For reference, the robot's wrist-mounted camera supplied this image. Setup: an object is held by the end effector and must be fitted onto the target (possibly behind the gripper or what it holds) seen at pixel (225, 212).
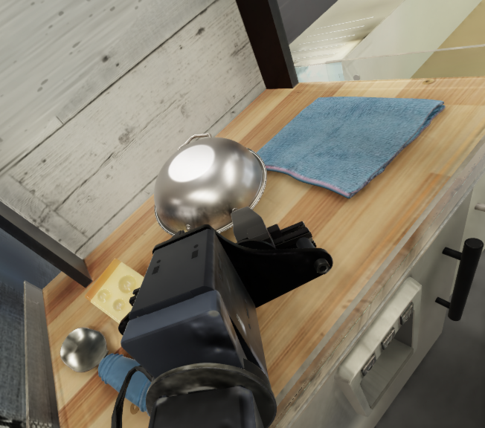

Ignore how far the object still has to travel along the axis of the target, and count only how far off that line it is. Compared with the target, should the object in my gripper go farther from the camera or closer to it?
It should go farther from the camera.
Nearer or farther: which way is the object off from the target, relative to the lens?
Nearer
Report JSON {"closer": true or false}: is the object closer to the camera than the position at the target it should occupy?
{"closer": true}
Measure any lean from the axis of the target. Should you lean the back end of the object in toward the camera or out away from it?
away
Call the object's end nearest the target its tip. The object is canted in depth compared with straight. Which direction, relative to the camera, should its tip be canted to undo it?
Toward the camera
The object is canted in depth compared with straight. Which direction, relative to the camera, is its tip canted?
Away from the camera
